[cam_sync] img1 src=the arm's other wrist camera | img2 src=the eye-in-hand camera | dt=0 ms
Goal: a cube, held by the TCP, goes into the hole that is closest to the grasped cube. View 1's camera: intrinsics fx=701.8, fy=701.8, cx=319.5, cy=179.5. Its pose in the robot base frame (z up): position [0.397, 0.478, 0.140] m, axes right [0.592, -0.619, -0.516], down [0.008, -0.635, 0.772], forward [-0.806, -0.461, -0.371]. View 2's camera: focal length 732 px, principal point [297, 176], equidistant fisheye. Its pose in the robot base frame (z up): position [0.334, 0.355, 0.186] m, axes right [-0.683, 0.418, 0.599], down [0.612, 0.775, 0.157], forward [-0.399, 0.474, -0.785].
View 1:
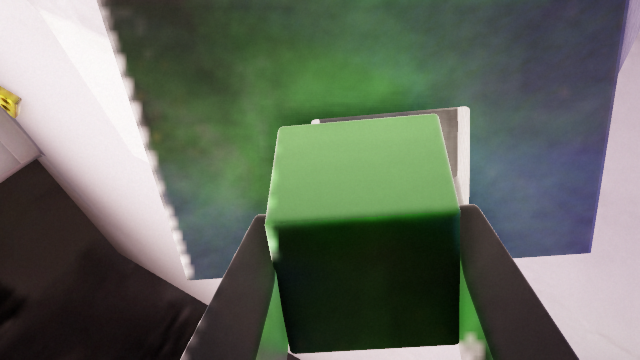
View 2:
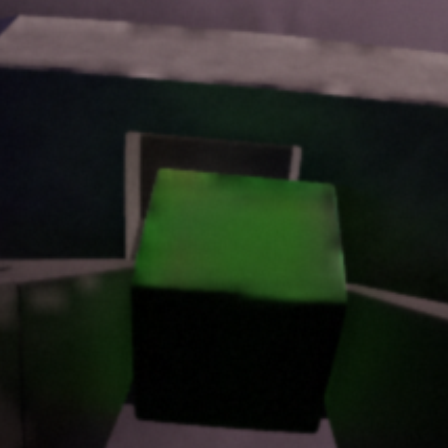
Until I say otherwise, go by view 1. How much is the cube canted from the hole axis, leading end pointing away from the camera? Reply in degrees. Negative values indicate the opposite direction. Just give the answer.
2

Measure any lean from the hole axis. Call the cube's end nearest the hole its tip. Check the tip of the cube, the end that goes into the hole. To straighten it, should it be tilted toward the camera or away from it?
Toward the camera

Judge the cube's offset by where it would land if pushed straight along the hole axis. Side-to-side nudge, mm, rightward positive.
6 mm

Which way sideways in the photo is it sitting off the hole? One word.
left

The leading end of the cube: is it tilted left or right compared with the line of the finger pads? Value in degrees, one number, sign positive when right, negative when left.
0

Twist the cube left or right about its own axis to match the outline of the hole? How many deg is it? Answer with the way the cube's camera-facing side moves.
0 deg

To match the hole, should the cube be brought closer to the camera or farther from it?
Farther

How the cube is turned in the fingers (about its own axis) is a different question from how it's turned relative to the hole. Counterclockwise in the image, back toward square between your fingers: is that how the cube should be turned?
No

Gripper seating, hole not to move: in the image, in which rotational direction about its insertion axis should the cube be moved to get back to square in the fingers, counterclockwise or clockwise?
Clockwise

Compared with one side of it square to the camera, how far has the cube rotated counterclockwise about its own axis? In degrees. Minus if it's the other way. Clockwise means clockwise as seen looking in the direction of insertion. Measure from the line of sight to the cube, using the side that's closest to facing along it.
2
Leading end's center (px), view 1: [363, 183]
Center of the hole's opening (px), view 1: [393, 176]
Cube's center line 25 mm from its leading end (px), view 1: [367, 279]
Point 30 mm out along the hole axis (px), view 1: [405, 295]
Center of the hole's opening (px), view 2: [208, 213]
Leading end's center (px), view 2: [239, 244]
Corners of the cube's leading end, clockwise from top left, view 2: [157, 165], [335, 182], [311, 312], [156, 298]
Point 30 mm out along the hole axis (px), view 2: [193, 338]
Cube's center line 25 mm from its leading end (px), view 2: [232, 358]
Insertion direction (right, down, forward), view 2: [-0.03, -0.51, 0.86]
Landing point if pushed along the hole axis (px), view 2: [240, 228]
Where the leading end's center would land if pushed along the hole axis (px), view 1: [362, 168]
